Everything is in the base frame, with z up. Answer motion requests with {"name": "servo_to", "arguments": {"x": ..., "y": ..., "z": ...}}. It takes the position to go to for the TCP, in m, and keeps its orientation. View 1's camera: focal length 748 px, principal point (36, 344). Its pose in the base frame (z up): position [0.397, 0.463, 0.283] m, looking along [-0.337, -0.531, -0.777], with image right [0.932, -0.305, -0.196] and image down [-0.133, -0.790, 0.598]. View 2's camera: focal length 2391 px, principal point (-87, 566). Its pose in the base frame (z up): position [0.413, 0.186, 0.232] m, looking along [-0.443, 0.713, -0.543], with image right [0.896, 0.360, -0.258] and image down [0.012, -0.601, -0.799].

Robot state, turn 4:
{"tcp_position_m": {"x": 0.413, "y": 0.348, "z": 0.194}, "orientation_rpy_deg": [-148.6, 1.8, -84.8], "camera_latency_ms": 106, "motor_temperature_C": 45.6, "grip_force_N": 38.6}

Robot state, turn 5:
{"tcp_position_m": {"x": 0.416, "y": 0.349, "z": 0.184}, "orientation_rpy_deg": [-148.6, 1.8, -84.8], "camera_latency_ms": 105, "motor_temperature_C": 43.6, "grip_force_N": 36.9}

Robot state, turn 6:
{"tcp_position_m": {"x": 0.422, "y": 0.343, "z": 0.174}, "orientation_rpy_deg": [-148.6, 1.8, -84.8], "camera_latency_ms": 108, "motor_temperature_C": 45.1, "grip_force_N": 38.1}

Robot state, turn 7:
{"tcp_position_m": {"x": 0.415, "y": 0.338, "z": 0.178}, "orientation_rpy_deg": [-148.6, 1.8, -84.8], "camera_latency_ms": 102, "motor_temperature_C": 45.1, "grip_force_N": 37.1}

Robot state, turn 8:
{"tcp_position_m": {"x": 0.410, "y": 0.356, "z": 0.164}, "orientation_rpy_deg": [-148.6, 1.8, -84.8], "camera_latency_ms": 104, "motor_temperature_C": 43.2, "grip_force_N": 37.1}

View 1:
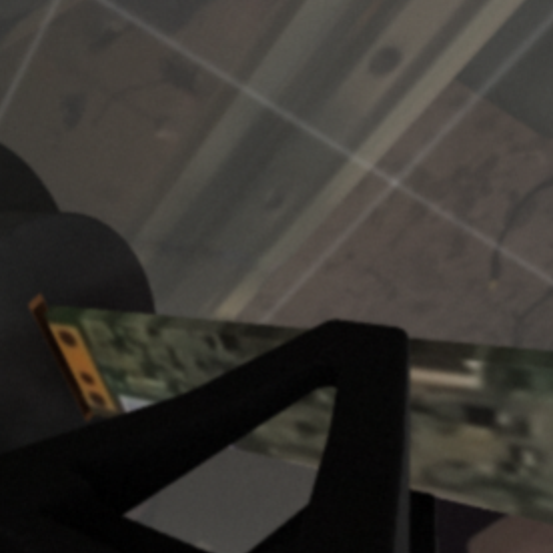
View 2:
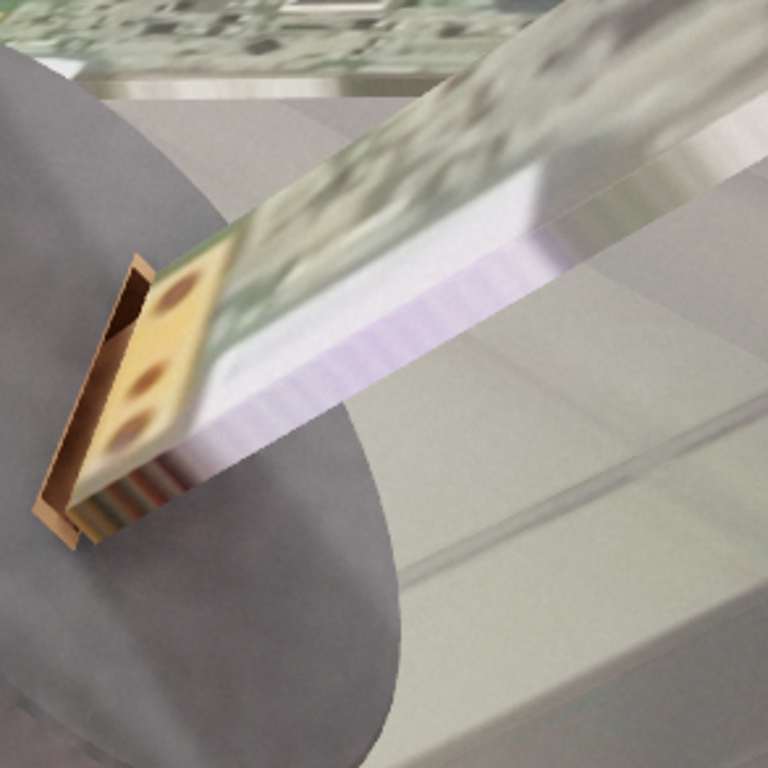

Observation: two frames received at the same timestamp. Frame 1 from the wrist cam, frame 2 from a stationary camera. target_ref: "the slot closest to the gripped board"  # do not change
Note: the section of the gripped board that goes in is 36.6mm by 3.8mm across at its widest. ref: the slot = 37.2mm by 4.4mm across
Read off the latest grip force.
37.1 N
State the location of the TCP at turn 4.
{"x": 0.413, "y": 0.348, "z": 0.194}
